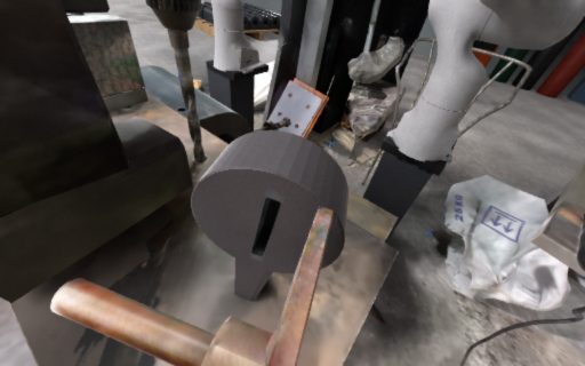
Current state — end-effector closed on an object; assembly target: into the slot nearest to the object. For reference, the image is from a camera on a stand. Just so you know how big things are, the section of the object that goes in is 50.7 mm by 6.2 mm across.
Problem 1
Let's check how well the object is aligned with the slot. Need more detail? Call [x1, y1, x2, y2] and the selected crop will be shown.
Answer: [220, 106, 480, 366]
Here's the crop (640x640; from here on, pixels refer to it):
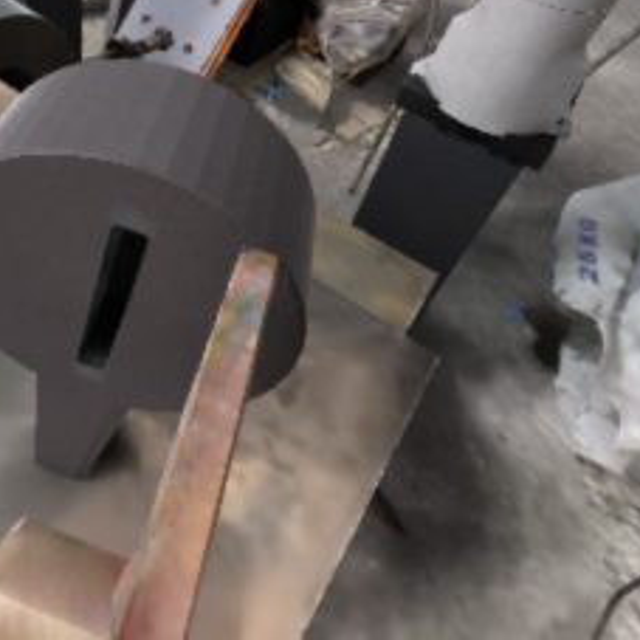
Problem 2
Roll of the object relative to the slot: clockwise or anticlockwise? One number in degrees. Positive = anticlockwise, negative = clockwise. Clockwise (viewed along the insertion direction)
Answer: 5
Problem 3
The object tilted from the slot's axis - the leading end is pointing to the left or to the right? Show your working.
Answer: Leading end at (226, 339)
30 mm back along its center line: (179, 507)
If it were straight, that would be at (190, 513)
The difference has a component of 13.0 px to the left
At about 7.08 px/mm, that's 13.0 / 7.08 = 1.8 mm
Its back end leans asin(1.8 / 30) = 3° that way, so its leading end points to the right
Answer: Right
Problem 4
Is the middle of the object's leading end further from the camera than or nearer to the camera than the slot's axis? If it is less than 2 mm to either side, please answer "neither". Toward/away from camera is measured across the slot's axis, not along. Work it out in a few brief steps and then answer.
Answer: Leading end at (226, 339), slot at (107, 308)
Gap along the axis ≈ 9.9 mm
Pushed straight in, it lands at (235, 297)
Its miss has a component of 49.4 px nearer to the camera
Scale that way ≈ 2.99 px/mm
Offset = 49.4 / 2.99 = 16.5 mm
Answer: Nearer
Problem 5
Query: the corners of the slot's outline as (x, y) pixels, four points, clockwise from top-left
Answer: (112, 222), (150, 236), (104, 372), (75, 361)
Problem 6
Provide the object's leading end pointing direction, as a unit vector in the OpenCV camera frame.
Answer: [0.29, -0.60, 0.74]
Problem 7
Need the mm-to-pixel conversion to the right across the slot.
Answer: 4.7
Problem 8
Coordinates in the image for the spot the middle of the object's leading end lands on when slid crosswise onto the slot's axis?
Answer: (91, 346)
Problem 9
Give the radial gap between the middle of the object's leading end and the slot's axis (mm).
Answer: 29.1 mm
